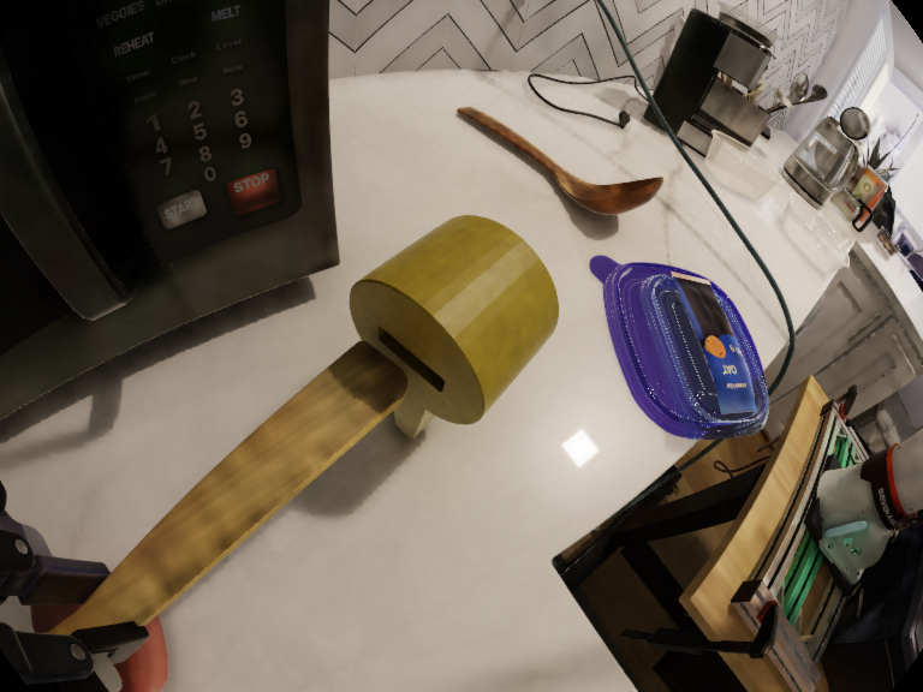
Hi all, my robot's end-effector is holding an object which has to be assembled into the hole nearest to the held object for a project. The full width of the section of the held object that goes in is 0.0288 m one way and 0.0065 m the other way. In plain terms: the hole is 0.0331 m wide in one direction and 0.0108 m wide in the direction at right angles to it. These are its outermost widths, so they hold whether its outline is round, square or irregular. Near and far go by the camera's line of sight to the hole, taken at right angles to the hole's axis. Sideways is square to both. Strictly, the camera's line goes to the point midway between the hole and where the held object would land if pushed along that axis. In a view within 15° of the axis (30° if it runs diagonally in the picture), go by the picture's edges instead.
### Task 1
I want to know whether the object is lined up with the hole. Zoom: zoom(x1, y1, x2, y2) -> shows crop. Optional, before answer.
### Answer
zoom(170, 240, 470, 540)
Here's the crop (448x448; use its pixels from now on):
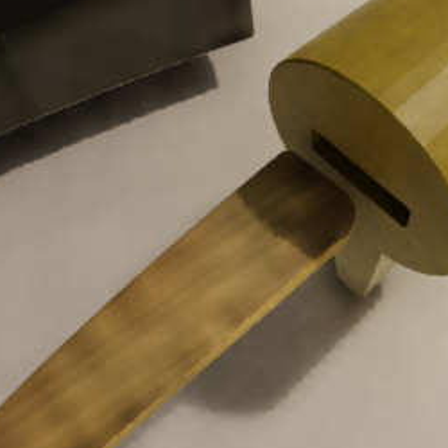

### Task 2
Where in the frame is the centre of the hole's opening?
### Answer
x=357, y=177

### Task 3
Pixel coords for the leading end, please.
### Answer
x=331, y=183

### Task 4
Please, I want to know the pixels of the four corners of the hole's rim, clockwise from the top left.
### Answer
x=310, y=125, x=411, y=210, x=406, y=229, x=311, y=148

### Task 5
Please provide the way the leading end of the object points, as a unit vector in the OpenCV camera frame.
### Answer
[0.64, -0.56, 0.52]

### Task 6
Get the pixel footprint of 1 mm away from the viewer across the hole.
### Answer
1.5

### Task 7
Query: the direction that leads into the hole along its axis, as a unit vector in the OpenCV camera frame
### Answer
[0.63, -0.61, 0.49]

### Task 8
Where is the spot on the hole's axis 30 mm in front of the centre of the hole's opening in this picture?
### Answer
x=268, y=260

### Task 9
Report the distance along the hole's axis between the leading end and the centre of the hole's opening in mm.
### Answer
2.7 mm

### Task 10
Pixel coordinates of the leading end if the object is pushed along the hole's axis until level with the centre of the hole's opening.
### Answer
x=338, y=176

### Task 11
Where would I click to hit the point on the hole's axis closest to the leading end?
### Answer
x=350, y=184

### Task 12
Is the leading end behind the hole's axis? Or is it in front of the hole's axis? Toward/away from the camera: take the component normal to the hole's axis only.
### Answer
behind

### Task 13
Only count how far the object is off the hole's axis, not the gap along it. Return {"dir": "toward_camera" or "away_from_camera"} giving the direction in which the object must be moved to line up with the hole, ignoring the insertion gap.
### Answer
{"dir": "toward_camera"}

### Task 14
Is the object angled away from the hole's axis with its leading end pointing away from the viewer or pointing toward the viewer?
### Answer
away

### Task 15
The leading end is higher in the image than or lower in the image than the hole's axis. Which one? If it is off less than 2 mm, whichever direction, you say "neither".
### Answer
higher

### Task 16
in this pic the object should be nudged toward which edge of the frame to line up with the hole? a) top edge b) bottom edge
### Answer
b

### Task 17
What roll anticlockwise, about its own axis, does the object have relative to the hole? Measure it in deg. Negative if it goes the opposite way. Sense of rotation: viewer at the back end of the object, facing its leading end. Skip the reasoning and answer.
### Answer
-1
